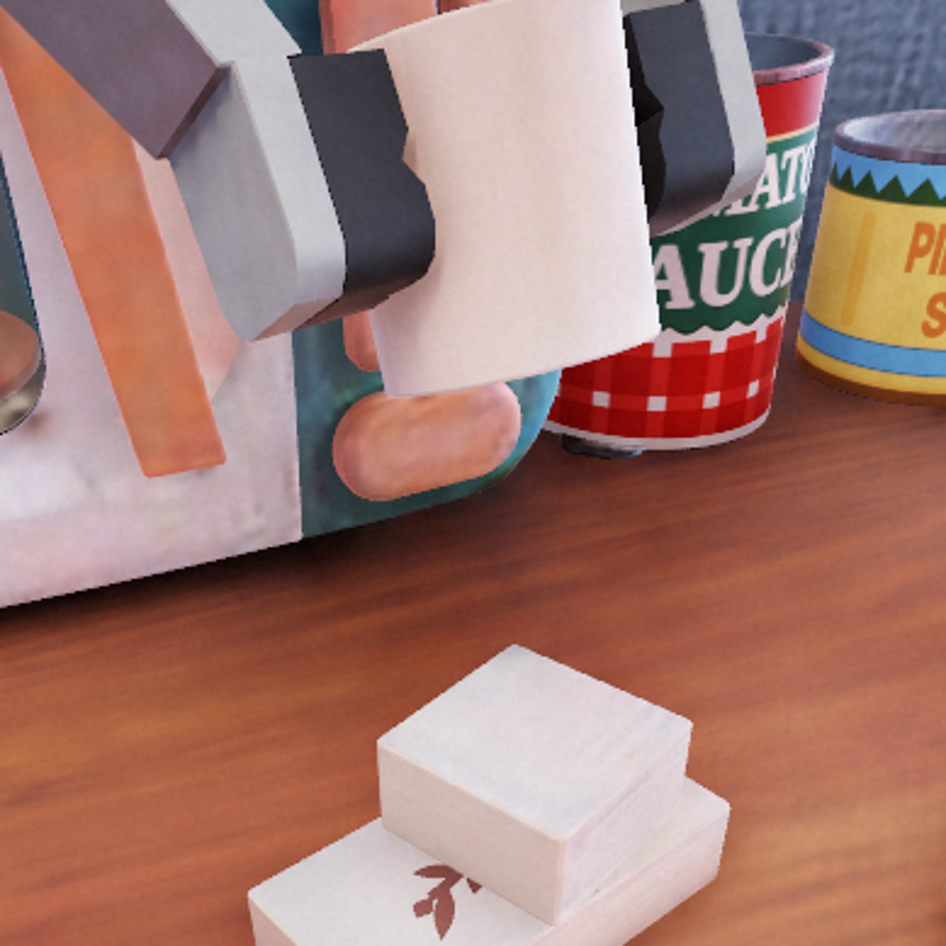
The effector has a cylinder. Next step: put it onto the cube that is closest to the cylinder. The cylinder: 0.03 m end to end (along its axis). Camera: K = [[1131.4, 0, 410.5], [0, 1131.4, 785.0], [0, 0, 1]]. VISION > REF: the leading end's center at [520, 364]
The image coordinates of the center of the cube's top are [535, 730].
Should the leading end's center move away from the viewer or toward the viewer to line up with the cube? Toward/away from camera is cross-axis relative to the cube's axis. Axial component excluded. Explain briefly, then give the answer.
Leading end at [520, 364], cube at [535, 730]
Gap along the axis ≈ 45.9 mm
Pushed straight on, it lands at [509, 713]
Its miss has a component of 15.1 px away from the viewer
Scale that way ≈ 4.65 px/mm
Offset = 15.1 / 4.65 = 3.2 mm
=> toward
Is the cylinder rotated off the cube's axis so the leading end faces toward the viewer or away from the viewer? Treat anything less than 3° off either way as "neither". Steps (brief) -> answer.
If it were straight, the cylinder would be seen about 70° from end-on
It's seen about 85° from end-on
Its rear end leans 85 - 70 = 15° away from the viewer, so its leading end points toward the viewer
=> toward
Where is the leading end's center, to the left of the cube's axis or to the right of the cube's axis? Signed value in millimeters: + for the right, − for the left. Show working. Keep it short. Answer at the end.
Leading end at [520, 364], cube at [535, 730]
Gap along the axis ≈ 45.9 mm
Pushed straight on, it lands at [509, 713]
Its miss has a component of 26.3 px to the left
Scale that way ≈ 7.71 px/mm
Offset = 26.3 / 7.71 = 3.4 mm
=> -3.4
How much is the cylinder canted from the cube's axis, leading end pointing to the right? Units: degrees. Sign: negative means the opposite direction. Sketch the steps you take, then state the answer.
Leading end at [520, 364]
20 mm back along its center line: [484, 152]
If it were straight, that would be at [527, 150]
The difference has a component of 45.3 px to the left
At about 10.46 px/mm, that's 45.3 / 10.46 = 4.3 mm
Its rear end leans asin(4.3 / 20) = 12° that way, so its leading end points to the right
=> 12
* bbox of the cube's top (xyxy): [371, 640, 697, 842]
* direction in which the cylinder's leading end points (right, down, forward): [0.22, 0.89, 0.40]
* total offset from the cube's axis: 4.7 mm
